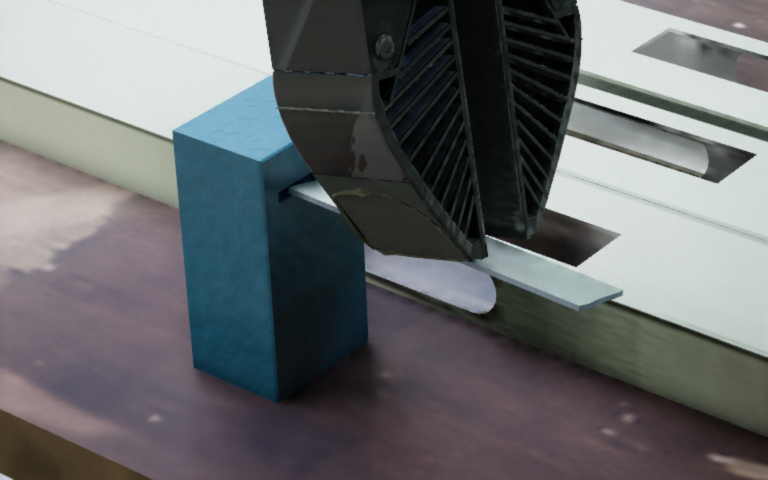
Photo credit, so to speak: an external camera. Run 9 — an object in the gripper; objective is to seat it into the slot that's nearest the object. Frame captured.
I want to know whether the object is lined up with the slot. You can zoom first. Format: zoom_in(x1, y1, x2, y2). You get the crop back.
zoom_in(230, 130, 340, 240)
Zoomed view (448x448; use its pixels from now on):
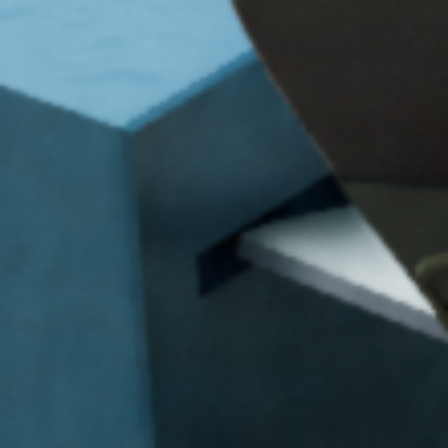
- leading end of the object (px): (326, 219)
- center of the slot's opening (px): (296, 216)
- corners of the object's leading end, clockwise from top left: (231, 232), (422, 186), (420, 206), (229, 253)
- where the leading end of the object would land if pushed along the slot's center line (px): (296, 208)

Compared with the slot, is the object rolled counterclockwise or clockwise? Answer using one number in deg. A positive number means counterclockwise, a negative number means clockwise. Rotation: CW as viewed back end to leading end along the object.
-13

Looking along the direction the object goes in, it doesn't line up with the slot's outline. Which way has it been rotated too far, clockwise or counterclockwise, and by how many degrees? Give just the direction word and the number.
clockwise 13

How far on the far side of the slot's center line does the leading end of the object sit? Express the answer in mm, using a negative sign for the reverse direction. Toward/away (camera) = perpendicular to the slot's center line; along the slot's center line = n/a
-0.2

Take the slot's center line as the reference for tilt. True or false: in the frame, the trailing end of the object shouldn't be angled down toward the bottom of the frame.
True

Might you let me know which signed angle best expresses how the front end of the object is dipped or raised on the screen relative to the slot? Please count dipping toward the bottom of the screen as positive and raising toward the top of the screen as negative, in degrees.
-2°

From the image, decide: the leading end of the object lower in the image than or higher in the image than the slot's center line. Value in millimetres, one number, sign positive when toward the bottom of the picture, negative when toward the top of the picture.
-0.4

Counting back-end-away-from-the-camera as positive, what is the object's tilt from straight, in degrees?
-4 degrees
